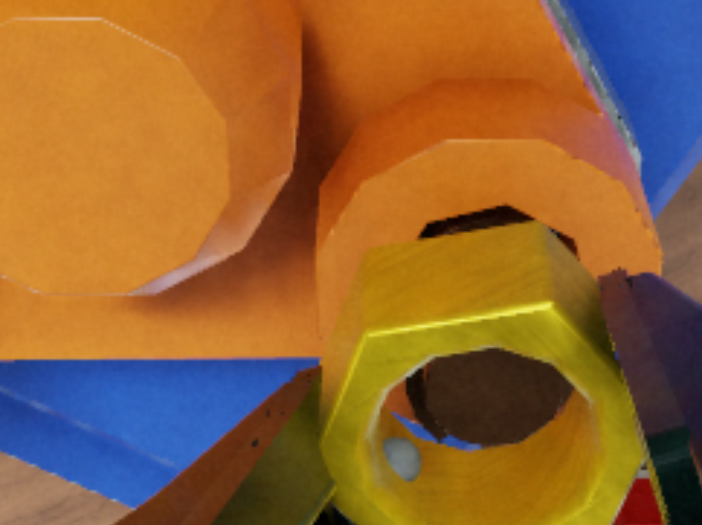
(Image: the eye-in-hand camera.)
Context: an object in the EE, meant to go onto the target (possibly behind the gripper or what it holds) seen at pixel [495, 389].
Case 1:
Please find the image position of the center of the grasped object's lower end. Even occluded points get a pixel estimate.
(477, 357)

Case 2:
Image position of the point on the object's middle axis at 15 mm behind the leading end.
(483, 445)

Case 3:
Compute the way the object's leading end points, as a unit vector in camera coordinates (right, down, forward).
[-0.07, -0.45, 0.89]

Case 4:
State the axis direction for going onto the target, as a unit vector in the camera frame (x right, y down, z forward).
[-0.08, -0.46, 0.88]

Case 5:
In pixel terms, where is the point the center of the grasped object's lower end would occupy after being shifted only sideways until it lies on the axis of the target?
(503, 462)

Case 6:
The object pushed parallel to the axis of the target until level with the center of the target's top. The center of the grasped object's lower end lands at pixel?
(471, 289)

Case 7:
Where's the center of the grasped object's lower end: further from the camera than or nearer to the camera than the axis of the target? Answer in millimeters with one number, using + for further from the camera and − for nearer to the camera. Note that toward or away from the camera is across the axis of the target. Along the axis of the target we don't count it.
-13.5

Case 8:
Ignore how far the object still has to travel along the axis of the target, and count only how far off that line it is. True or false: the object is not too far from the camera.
True
